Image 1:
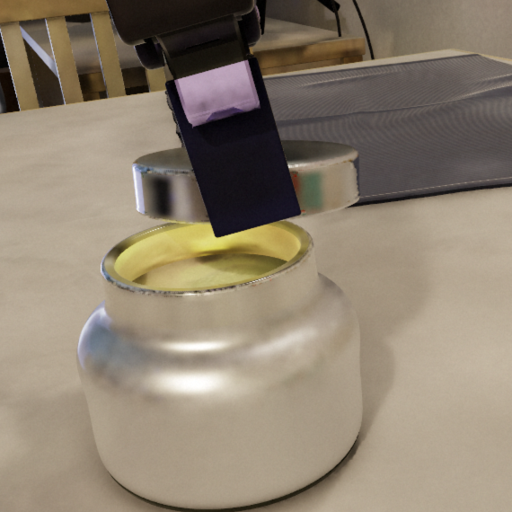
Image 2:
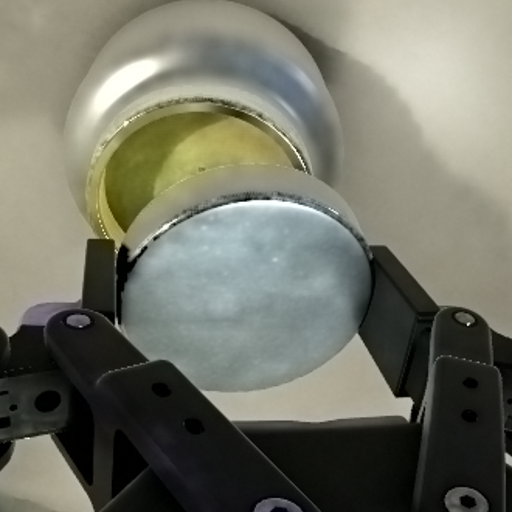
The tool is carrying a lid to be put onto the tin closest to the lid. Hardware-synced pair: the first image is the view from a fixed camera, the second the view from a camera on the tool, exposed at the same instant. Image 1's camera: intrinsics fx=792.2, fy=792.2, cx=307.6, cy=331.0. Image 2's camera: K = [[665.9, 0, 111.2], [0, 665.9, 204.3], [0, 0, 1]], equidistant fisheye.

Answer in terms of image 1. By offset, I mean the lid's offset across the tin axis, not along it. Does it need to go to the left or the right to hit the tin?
left
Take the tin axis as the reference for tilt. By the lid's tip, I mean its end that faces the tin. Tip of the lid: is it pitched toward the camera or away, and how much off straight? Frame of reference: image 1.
Toward, 7°
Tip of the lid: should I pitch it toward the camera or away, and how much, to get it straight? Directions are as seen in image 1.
Away, 7°
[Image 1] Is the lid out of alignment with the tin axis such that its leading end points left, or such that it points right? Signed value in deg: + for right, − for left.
-2
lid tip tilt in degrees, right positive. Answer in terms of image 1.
-2
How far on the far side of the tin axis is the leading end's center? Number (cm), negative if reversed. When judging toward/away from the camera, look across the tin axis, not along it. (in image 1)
+1.2
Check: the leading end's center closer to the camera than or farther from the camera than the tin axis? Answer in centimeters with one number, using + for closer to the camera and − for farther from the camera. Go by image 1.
-1.2
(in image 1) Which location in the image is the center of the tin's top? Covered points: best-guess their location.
[207, 248]
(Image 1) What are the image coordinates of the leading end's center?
[249, 201]
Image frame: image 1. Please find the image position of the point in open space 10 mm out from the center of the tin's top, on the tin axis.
[202, 214]
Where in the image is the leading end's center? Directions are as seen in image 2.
[241, 272]
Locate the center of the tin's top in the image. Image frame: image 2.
[199, 207]
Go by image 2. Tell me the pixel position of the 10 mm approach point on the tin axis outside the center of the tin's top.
[198, 228]
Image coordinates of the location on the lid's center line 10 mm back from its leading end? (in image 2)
[247, 298]
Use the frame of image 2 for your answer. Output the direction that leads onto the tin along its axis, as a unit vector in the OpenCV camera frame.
[0.15, -0.50, 0.85]
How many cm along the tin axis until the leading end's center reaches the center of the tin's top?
0.9 cm
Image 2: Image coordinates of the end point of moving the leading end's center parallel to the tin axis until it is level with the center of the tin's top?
[241, 253]
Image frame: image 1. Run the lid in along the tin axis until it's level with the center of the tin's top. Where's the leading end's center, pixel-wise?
[252, 229]
